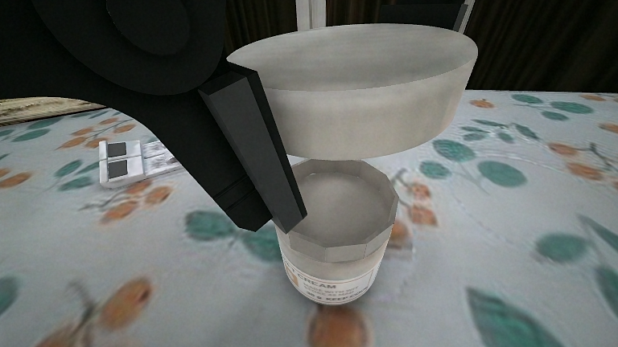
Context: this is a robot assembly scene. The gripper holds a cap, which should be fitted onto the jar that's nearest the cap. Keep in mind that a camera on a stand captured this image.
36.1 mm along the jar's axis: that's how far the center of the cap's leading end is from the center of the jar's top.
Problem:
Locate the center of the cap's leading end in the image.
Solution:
(338, 97)
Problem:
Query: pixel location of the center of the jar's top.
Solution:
(332, 190)
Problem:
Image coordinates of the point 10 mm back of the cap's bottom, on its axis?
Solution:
(339, 57)
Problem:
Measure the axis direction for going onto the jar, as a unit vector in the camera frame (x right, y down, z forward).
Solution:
[0.04, 0.77, 0.64]
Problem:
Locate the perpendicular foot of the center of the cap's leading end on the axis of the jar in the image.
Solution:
(336, 97)
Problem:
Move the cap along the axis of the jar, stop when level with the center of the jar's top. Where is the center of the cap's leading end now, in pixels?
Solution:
(334, 191)
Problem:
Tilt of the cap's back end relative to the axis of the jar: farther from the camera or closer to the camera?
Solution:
Closer
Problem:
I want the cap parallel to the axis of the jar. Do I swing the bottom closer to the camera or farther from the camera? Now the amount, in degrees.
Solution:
3.0 deg closer
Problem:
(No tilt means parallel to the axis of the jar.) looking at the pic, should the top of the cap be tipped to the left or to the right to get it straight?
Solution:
right
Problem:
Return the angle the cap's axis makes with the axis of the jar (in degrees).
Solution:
3.8
